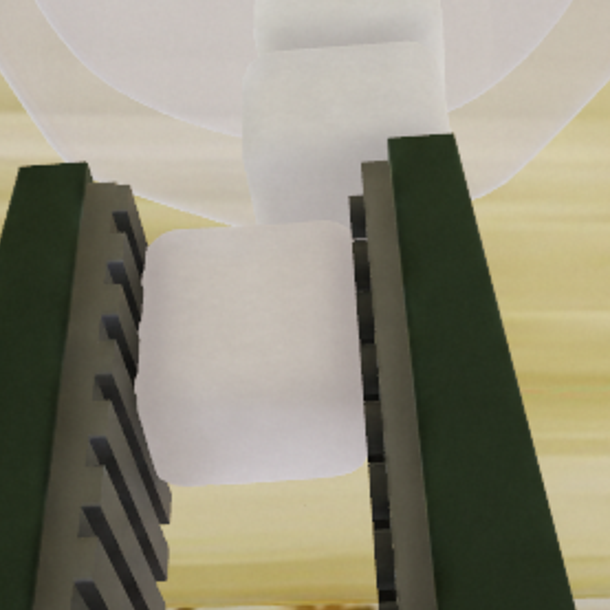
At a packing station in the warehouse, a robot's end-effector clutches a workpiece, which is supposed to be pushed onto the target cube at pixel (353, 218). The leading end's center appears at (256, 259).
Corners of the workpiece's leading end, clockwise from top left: (144, 217), (355, 206), (356, 297), (166, 308)
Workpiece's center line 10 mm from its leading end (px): (257, 373)
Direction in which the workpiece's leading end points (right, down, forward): [-0.07, -0.75, 0.66]
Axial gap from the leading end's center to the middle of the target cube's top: 2.5 mm
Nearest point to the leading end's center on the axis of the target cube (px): (354, 243)
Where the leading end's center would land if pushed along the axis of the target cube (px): (256, 235)
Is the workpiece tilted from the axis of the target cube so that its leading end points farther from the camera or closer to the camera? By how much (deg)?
2.9° closer
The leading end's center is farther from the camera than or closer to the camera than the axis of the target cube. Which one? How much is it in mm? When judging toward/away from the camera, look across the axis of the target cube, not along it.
1.6 mm farther
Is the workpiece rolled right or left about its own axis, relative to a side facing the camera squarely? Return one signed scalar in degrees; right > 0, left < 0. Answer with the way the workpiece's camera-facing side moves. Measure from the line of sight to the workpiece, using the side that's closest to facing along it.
-4.0
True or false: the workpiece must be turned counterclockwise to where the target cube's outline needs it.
True
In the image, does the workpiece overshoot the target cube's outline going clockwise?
Yes.
